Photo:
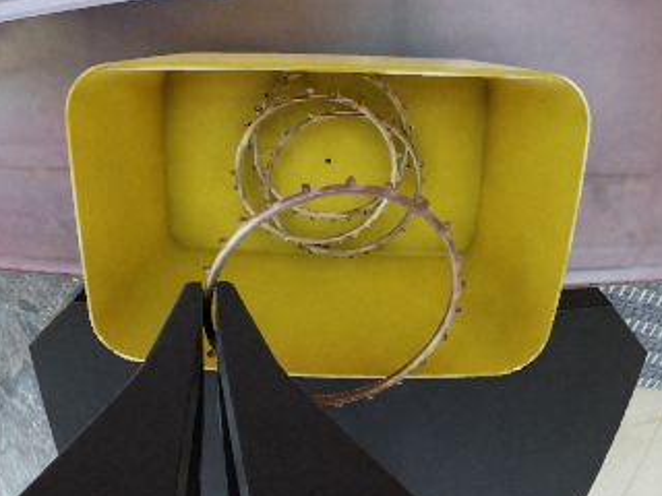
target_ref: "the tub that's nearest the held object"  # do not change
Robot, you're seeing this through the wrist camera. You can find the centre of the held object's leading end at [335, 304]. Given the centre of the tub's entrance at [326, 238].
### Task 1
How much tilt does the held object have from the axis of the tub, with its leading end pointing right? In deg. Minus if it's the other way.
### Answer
-10
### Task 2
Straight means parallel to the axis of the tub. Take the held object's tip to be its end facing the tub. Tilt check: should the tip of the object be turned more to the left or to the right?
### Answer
right
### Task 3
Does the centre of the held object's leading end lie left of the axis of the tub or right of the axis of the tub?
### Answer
right
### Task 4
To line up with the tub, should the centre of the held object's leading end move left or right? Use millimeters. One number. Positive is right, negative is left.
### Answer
-1.9
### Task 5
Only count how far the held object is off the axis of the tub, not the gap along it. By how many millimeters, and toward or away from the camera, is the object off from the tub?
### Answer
5.8 mm away from the camera.
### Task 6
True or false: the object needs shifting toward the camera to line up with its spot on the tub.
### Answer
True
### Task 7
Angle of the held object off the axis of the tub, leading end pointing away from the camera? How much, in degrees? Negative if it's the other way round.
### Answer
-3
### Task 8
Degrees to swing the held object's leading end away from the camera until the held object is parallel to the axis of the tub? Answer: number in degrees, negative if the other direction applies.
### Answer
3
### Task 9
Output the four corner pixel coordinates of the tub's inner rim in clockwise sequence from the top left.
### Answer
[68, 69], [590, 78], [534, 368], [98, 350]
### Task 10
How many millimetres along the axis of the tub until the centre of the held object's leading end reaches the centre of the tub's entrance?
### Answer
20.6 mm
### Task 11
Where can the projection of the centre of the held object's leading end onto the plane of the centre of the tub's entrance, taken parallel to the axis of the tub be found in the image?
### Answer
[334, 260]
